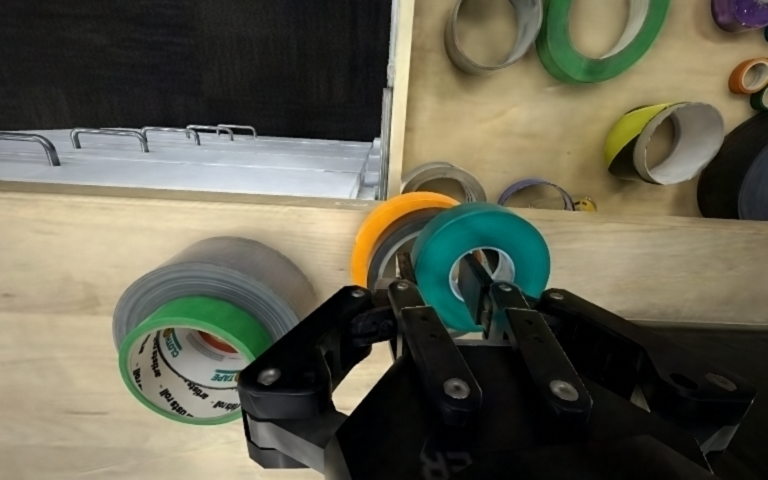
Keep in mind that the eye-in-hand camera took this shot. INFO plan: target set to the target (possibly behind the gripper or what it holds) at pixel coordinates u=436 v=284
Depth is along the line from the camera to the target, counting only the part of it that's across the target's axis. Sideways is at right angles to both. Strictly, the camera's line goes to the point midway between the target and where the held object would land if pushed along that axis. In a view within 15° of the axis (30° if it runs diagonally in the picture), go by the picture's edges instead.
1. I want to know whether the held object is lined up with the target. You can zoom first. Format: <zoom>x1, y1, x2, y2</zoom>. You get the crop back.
<zoom>320, 90, 640, 410</zoom>
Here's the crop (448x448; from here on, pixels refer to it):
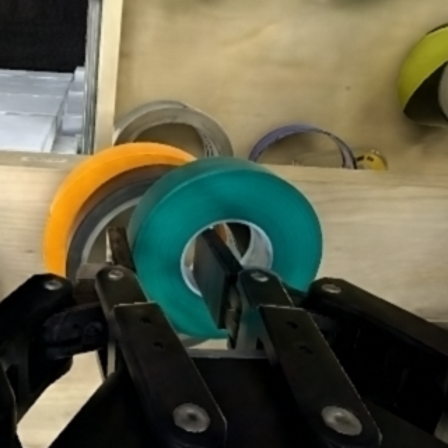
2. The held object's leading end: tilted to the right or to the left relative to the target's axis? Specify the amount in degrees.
left, 0.6°
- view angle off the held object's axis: 29.7°
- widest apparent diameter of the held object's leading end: 176 px
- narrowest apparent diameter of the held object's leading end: 152 px
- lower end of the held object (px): (212,239)
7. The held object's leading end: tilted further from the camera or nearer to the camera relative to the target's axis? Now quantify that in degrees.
further, 0.1°
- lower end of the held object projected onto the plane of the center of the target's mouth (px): (202,224)
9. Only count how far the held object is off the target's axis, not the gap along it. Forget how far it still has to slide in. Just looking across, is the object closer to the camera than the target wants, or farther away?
closer
